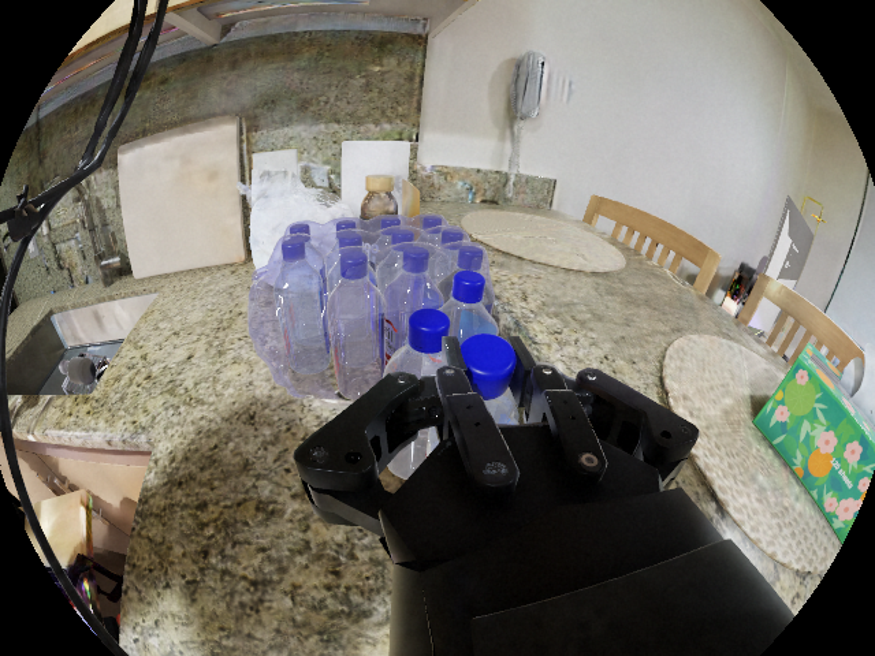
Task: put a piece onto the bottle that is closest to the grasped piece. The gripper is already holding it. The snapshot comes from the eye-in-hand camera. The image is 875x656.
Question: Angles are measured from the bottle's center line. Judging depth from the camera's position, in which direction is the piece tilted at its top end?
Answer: Toward the camera's position

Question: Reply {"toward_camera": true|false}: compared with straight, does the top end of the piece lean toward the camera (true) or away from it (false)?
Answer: {"toward_camera": true}
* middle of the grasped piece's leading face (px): (482, 377)
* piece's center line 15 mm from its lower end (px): (486, 359)
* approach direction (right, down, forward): [-0.09, 0.82, 0.56]
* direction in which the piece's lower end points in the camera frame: [-0.03, 0.71, 0.71]
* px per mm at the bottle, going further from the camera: 1.3
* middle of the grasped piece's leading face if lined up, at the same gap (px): (501, 379)
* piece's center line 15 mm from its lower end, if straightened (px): (487, 355)
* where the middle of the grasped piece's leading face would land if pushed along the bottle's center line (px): (480, 387)
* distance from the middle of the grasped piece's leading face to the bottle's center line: 10 mm
